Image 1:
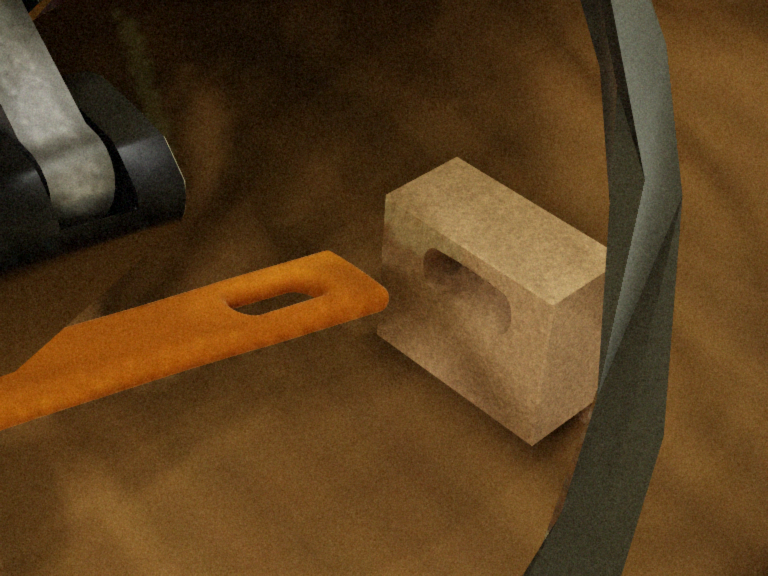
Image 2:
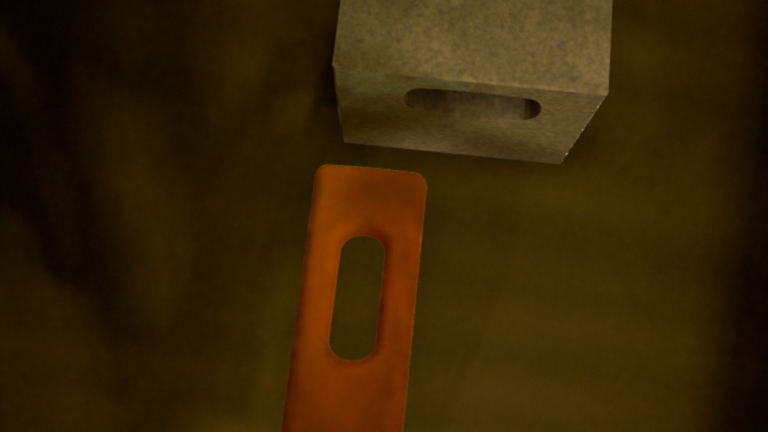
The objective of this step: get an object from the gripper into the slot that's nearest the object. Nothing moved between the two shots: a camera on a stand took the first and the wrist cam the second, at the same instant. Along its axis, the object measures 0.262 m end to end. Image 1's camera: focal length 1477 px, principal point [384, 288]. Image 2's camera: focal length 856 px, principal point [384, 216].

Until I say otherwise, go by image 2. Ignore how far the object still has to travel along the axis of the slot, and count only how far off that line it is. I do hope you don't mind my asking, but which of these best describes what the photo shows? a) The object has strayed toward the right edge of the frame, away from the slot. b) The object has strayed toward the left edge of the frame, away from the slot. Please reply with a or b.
b
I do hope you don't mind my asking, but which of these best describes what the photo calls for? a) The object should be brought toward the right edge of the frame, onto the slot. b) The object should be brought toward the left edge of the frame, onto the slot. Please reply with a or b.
a
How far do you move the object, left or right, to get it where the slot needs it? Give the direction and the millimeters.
19 mm right
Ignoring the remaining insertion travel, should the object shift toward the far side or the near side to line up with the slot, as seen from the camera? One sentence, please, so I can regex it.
It should shift toward the far side.
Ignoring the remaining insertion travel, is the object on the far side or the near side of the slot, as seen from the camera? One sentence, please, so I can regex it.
It is on the near side.
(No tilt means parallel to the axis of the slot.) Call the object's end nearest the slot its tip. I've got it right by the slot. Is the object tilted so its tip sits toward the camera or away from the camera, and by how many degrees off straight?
Tip away from the camera, 16°
